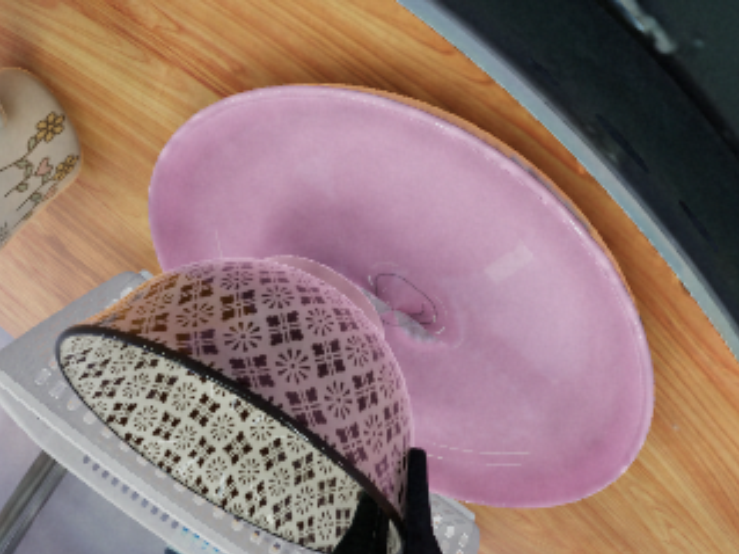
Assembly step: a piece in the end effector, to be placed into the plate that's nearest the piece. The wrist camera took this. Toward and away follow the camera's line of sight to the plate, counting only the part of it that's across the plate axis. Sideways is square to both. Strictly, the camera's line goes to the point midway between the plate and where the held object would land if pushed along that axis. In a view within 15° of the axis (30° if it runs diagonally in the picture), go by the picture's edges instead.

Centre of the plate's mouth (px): (366,353)
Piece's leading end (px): (315,312)
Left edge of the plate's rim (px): (152,206)
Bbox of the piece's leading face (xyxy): [249, 253, 385, 362]
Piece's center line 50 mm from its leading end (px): (237,433)
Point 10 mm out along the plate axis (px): (352,374)
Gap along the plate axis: 4 mm
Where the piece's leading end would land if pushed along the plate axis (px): (321,304)
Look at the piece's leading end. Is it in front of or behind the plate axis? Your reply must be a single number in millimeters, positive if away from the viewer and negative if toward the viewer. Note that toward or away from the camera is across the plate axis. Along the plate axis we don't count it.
-9
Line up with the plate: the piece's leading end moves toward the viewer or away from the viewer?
Away
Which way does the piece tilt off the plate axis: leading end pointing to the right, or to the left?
Left
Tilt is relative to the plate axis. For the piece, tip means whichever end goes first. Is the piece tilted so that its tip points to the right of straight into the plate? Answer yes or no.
no
